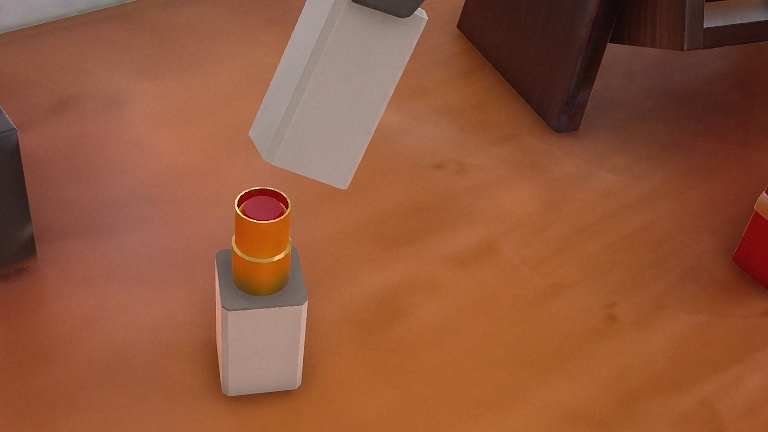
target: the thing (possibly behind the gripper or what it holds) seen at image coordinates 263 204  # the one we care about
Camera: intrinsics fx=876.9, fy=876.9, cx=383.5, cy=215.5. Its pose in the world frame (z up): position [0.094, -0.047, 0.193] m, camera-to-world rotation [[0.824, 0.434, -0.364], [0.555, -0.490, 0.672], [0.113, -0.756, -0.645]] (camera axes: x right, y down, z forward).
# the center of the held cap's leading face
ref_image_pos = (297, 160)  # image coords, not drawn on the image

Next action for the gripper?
Tilt the held cap's back end 21° to the left and 23° nearer to the camera, pivoting on its lower end. Shift the held cap 7.5 mm to the left and 5.8 mm nearer to the camera. Then guide it straight on.
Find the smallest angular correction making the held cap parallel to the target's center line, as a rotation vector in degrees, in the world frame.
[30, -4, 0]
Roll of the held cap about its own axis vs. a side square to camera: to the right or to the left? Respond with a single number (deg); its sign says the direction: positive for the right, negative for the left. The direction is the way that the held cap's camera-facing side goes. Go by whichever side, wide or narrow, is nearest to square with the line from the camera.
+21
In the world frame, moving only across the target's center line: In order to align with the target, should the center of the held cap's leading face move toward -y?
yes
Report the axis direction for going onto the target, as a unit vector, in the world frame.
[0.00, 0.00, -1.00]
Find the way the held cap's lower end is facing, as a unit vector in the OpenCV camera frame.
[-0.43, 0.87, 0.24]
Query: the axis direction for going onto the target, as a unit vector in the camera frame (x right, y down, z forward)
[-0.11, 0.76, 0.64]
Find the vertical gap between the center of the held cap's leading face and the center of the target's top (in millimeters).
9.0 mm
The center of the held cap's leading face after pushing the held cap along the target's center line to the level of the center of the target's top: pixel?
(295, 190)
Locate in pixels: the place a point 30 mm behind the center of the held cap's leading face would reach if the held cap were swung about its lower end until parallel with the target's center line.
(304, 48)
